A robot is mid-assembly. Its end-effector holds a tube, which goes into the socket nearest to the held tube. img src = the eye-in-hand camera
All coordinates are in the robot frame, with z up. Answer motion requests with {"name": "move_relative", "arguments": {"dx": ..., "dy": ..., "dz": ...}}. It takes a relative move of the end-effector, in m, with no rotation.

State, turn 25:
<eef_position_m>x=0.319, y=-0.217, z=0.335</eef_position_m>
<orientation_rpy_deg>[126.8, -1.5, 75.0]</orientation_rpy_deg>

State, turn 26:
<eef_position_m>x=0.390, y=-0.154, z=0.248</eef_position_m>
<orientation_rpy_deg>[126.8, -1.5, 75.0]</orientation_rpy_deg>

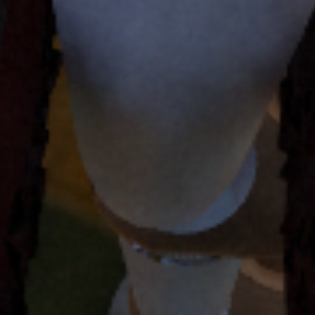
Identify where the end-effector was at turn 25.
x=0.319, y=-0.217, z=0.335

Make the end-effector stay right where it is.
{"name": "move_relative", "arguments": {"dx": 0.000, "dy": 0.000, "dz": 0.000}}
